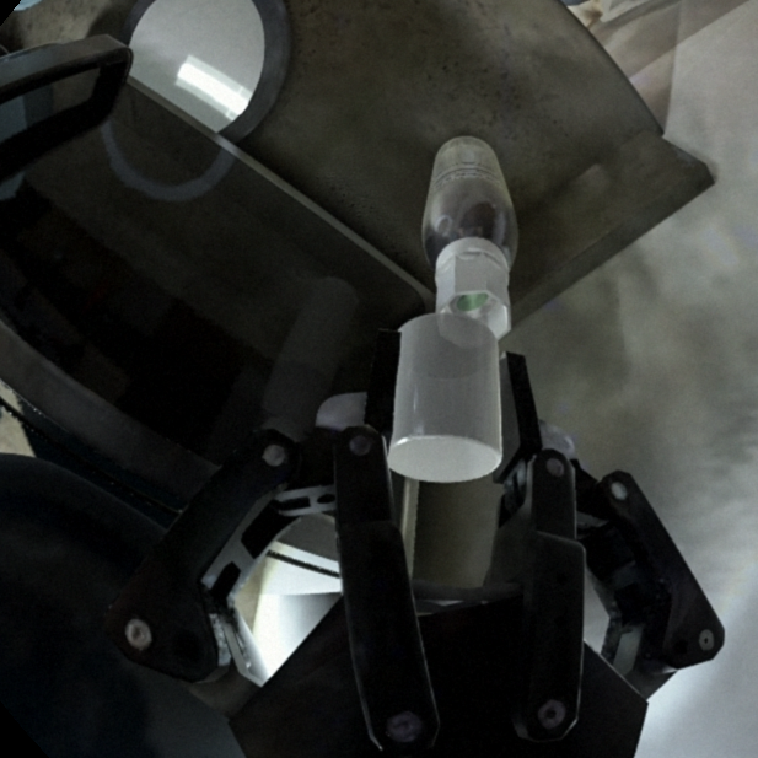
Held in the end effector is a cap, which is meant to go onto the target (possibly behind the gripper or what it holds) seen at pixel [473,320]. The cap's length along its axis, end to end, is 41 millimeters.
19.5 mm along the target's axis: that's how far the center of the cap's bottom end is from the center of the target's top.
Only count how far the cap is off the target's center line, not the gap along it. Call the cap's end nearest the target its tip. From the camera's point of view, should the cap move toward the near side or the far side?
Toward the far side.

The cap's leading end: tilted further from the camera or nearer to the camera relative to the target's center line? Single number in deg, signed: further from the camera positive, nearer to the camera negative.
-7

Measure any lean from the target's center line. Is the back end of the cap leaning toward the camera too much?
No
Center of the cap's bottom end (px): (445, 350)
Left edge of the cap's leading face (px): (392, 350)
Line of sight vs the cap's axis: 50°
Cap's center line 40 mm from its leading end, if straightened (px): (441, 452)
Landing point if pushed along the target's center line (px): (446, 314)
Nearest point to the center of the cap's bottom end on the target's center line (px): (475, 356)
